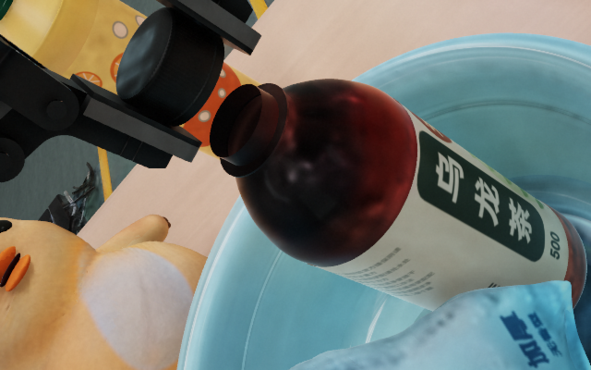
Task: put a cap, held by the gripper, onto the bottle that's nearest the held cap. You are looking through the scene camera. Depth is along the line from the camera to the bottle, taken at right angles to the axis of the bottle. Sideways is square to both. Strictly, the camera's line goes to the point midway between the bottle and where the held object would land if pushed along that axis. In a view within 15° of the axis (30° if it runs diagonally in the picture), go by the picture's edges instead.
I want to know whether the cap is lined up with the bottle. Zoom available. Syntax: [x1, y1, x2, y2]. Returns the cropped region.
[100, 40, 310, 250]
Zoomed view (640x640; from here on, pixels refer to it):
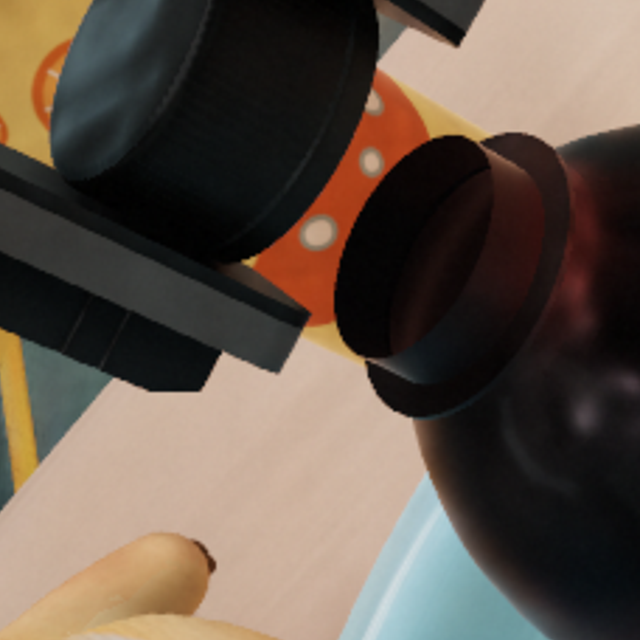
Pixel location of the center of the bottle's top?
(460, 272)
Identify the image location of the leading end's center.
(281, 121)
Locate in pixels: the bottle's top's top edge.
(533, 133)
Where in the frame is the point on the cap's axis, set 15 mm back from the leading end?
(153, 50)
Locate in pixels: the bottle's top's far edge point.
(390, 233)
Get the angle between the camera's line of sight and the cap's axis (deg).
65°
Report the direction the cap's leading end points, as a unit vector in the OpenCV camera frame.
[0.72, 0.36, 0.60]
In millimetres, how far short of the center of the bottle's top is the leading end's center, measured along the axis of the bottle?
23.8 mm
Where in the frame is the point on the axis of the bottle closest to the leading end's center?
(277, 176)
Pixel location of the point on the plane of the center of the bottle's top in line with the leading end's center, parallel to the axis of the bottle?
(461, 219)
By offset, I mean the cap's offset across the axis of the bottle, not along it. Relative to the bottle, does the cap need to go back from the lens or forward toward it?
Forward toward the lens, 4.5 mm.
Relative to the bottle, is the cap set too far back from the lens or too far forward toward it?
Too far back from the lens, 4.5 mm.
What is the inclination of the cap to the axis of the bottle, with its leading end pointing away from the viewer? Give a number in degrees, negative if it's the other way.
-2
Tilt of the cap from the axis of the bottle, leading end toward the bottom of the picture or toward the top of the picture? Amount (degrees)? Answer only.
down, 1°
